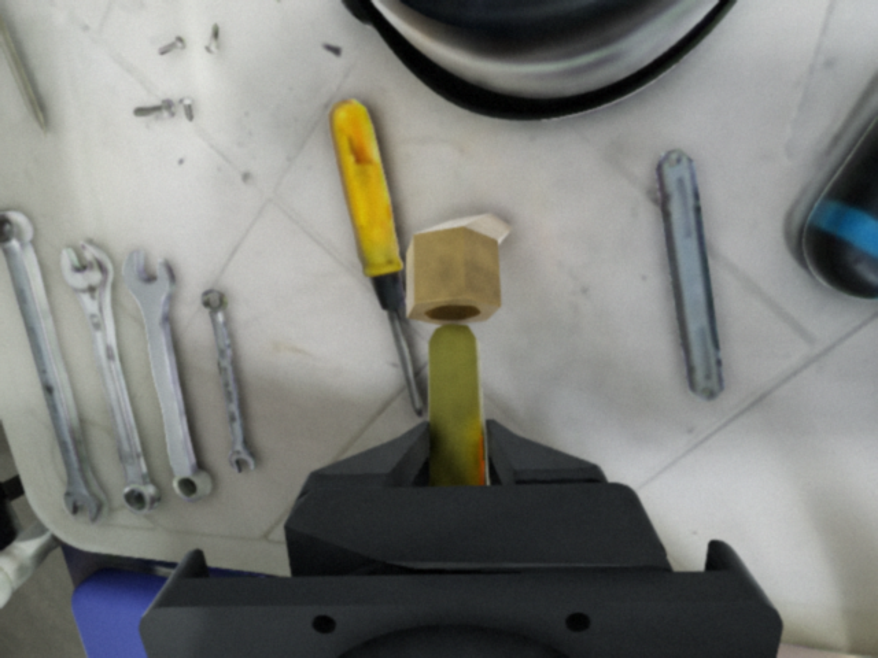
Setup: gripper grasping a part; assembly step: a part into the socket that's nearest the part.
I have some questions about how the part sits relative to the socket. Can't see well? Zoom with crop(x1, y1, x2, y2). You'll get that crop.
crop(330, 220, 610, 500)
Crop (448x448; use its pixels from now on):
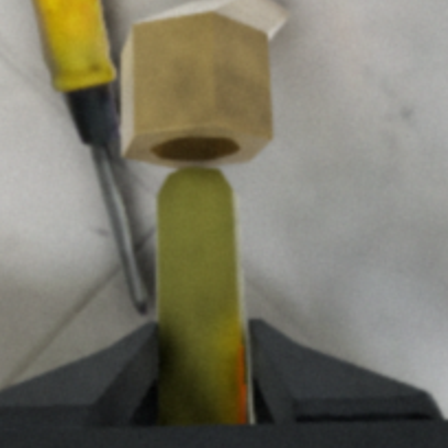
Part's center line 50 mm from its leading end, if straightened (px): (202,388)
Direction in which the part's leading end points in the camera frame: [-0.02, -0.94, 0.33]
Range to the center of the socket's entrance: 19.3 cm
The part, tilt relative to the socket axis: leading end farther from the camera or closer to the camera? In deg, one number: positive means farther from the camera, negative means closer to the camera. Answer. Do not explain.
4.7
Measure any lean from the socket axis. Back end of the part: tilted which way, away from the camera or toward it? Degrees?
Toward the camera, 4.7°
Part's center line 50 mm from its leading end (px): (201,387)
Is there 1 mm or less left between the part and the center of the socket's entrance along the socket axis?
No
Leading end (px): (195,172)
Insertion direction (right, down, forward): [-0.02, -0.97, 0.26]
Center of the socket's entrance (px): (195,149)
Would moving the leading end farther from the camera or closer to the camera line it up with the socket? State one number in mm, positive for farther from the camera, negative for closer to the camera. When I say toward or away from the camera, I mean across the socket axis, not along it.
-2.5
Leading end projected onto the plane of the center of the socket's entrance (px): (195,152)
